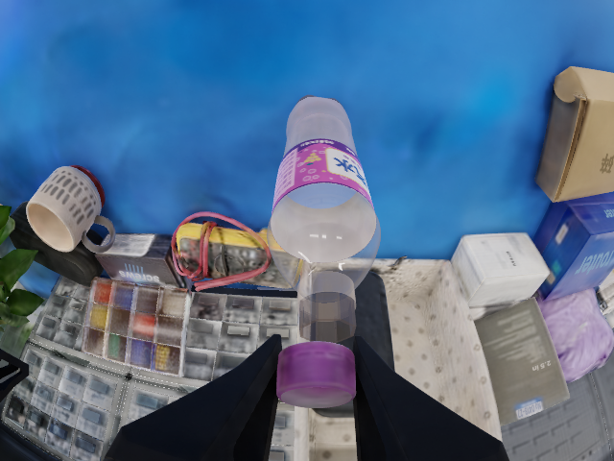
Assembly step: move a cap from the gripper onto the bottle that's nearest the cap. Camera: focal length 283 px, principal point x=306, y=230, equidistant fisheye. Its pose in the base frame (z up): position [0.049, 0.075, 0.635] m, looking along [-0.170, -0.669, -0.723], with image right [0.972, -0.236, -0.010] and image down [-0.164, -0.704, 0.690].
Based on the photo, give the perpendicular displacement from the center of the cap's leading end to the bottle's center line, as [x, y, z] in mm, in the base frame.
[4.6, -0.8, 0.0]

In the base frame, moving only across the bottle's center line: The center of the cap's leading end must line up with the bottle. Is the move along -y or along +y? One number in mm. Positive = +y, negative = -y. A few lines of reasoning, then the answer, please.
Move right ≈ 4.7 mm, along [0.98, -0.19, 0.00]
Move to the far side ≈ -0.1 mm, along [-0.19, -0.98, 0.00]
y: 4.7 × -0.19 + -0.1 × -0.98 = -0.8 mm
So: -0.8

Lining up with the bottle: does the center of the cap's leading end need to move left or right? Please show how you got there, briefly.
Leading end at x=316, y=359, bottle at x=327, y=332
Gap along the axis ≈ 12.0 mm
Pushed straight on, it lands at x=316, y=332
Its miss has a component of 11.3 px left
Scale that way ≈ 2.41 px/mm
Offset = 11.3 / 2.41 = 4.7 mm
So: Right

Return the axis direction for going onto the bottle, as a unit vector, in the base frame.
[0.00, 0.00, -1.00]

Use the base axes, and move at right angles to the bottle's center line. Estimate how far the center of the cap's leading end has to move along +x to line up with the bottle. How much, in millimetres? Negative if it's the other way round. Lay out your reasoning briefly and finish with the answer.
Move right ≈ 4.7 mm, along [0.98, -0.19, 0.00]
Move to the far side ≈ -0.1 mm, along [-0.19, -0.98, 0.00]
x: 4.7 × 0.98 + -0.1 × -0.19 = 4.6 mm
So: +4.6

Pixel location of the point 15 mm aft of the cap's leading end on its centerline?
x=316, y=394

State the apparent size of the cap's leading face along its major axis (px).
76 px

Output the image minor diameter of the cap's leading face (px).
32 px

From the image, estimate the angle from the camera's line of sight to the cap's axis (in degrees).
64 degrees

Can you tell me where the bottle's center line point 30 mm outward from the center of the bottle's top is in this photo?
x=329, y=402

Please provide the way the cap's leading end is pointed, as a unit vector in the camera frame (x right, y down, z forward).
[0.02, -0.62, 0.79]

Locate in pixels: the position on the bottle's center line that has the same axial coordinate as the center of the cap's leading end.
x=328, y=358
